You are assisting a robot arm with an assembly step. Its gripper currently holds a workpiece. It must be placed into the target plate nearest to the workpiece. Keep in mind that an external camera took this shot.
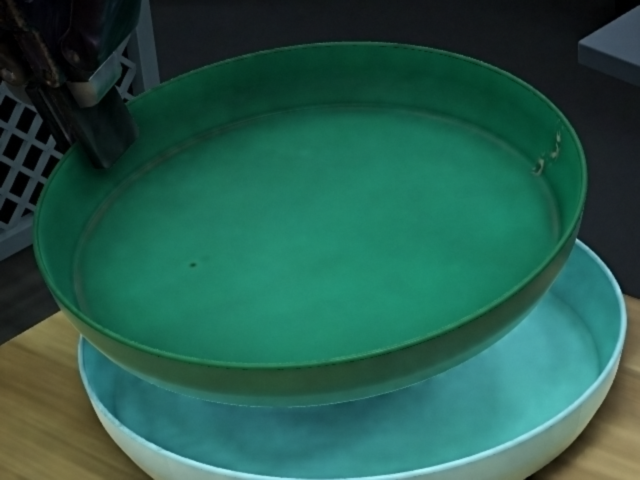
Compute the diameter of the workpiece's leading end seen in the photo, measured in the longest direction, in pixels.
502 px
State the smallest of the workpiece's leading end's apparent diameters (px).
295 px
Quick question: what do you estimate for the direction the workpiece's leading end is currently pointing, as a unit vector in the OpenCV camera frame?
[0.12, 0.80, 0.58]
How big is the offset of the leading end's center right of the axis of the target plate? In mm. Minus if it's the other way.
-9.3
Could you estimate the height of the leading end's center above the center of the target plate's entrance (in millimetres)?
24.2 mm
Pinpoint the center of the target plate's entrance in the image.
(350, 318)
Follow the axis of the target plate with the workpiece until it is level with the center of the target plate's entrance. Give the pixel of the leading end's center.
(321, 306)
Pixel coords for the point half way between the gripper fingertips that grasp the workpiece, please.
(108, 151)
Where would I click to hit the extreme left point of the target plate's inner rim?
(83, 342)
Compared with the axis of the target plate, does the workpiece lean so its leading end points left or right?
Right
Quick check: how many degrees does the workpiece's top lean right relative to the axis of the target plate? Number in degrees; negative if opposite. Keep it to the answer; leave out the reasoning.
-2
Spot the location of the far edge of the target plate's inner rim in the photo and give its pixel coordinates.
(337, 192)
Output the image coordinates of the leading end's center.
(315, 244)
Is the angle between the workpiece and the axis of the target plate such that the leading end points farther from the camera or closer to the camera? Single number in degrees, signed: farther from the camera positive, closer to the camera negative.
6
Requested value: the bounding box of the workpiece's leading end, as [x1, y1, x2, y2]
[70, 108, 566, 409]
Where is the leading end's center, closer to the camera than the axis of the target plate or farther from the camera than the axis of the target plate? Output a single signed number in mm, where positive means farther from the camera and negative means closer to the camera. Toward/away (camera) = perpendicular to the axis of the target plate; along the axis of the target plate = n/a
9.5
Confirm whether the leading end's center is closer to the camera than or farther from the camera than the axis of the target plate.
Farther
